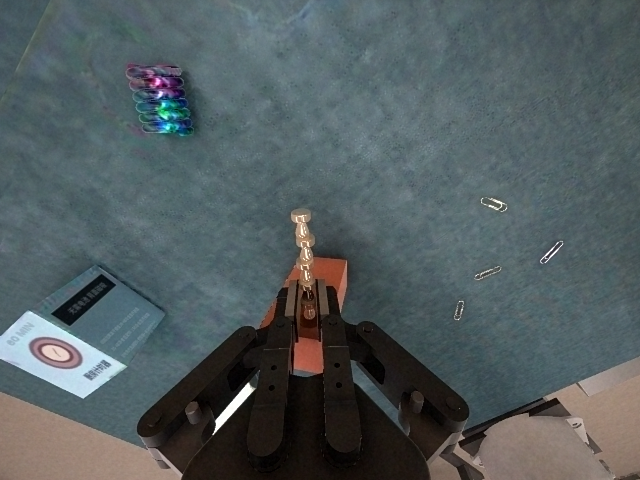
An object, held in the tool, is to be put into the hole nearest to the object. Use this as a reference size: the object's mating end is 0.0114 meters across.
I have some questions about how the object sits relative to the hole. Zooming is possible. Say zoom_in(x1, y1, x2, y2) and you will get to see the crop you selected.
zoom_in(270, 270, 370, 370)
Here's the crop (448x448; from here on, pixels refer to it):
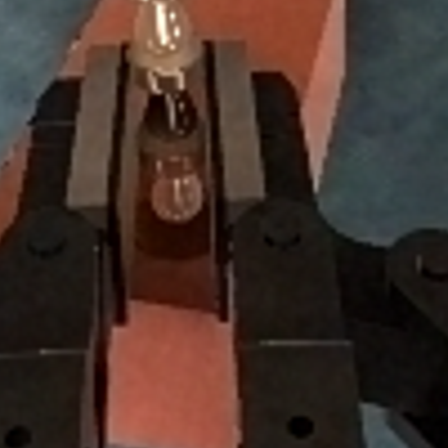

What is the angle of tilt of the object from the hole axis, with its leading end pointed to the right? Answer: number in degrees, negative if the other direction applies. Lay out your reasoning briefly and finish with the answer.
Leading end at (178, 208)
30 mm back along its center line: (166, 62)
If it were straight, that would be at (167, 58)
The difference has a component of 1.6 px to the left
At about 6.65 px/mm, that's 1.6 / 6.65 = 0.2 mm
Its back end leans asin(0.2 / 30) = 0° that way
Answer: 0
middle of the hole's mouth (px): (181, 222)
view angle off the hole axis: 46°
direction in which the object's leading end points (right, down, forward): [0.04, 0.88, 0.48]

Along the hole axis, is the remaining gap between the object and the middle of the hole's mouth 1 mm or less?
yes
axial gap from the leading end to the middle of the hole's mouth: 0.2 mm
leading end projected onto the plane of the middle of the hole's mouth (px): (178, 210)
